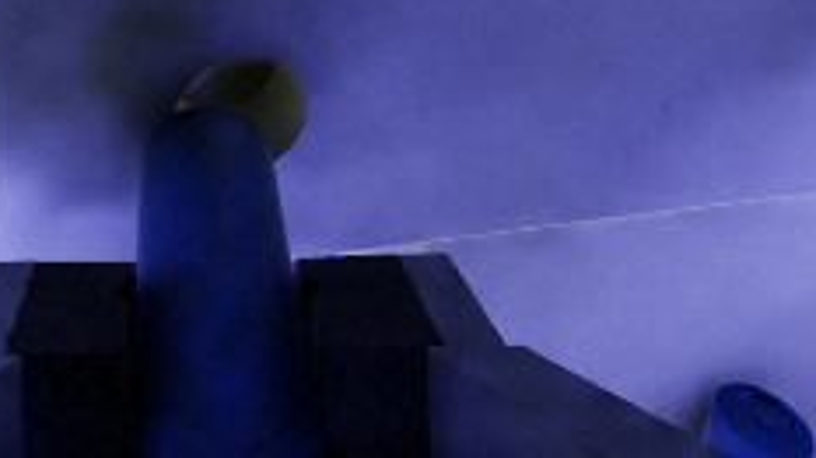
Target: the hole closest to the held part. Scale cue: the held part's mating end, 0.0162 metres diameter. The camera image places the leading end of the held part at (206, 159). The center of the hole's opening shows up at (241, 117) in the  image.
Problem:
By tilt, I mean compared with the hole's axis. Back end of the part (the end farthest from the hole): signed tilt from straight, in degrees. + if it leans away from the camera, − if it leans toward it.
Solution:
-3°
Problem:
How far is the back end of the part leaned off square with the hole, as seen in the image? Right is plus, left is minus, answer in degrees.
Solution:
-8°
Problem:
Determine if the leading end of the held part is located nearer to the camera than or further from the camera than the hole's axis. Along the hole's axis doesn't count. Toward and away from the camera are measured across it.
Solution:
further
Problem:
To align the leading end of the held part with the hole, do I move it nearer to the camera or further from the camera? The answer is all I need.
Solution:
nearer
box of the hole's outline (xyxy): [175, 59, 306, 173]
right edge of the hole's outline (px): (305, 96)
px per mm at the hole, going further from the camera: 6.7
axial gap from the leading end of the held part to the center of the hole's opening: 2.3 mm
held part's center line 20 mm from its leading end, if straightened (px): (241, 289)
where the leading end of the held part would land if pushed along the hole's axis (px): (203, 147)
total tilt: 8 deg
